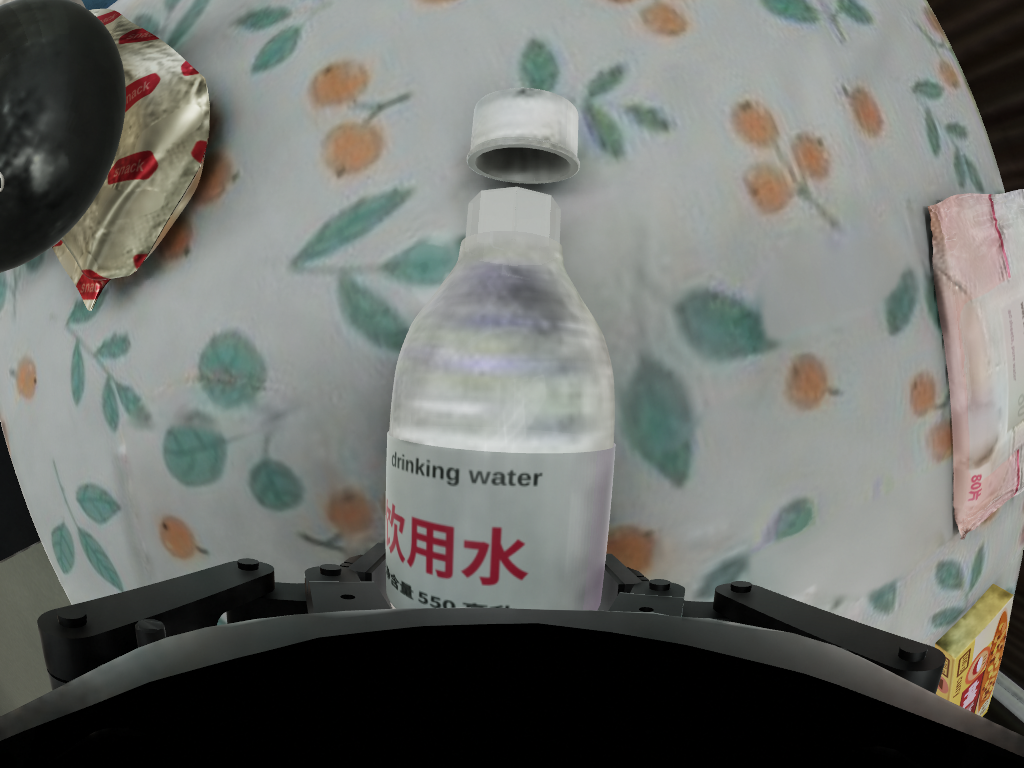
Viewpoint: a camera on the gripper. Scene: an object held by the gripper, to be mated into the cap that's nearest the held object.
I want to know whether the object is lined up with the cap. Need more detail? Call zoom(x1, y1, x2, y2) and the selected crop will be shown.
zoom(310, 70, 770, 530)
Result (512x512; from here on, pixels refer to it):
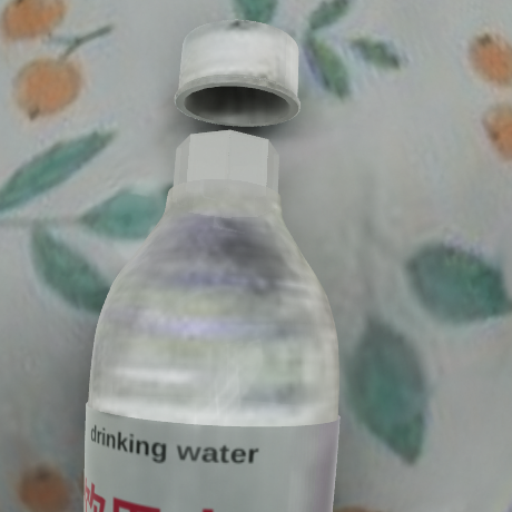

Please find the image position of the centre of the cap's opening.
(237, 106)

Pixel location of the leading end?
(227, 150)

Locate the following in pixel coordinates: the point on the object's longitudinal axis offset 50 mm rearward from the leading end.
(216, 352)

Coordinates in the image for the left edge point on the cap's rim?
(183, 104)

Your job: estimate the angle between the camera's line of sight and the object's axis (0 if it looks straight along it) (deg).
68°

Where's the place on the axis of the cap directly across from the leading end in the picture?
(234, 150)

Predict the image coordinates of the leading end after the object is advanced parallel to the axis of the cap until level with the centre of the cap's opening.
(230, 107)

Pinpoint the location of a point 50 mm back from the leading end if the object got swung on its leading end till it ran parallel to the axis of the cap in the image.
(215, 351)

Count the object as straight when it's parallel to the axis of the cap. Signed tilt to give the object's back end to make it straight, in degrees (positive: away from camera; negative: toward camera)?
+6°

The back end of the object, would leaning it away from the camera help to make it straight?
Yes

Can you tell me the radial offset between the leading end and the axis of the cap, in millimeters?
1.8 mm
